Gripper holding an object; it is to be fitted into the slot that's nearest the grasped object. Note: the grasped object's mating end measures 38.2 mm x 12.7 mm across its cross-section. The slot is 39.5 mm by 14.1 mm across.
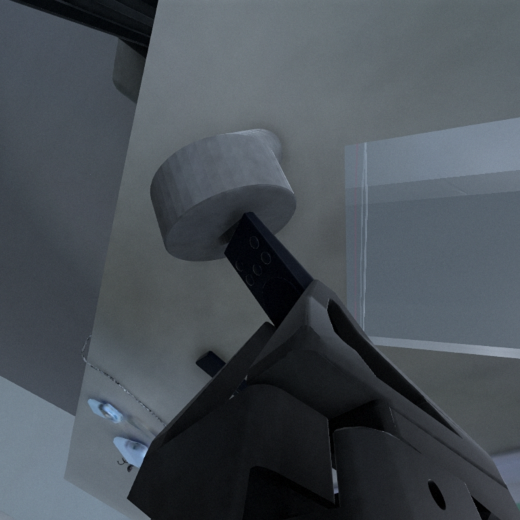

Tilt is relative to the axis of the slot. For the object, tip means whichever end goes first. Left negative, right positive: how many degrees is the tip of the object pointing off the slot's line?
-14°
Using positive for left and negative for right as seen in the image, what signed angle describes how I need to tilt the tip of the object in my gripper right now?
-14°
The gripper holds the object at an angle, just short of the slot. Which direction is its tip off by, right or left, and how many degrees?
Left, 14 degrees
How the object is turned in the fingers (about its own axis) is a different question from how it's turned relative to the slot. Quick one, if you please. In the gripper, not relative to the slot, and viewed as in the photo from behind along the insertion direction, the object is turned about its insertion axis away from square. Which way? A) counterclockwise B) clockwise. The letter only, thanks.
A
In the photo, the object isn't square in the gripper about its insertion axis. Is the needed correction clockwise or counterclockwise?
Clockwise
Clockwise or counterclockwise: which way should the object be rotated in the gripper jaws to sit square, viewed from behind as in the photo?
Clockwise
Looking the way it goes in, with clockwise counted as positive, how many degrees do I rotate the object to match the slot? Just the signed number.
+18
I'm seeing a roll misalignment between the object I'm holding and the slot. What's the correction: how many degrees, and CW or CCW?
18° CW
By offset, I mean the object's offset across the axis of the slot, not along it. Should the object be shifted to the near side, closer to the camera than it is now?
No
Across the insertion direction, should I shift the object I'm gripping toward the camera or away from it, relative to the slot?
I should shift it away from the camera.
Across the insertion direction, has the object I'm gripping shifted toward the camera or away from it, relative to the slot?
It has shifted toward the camera.
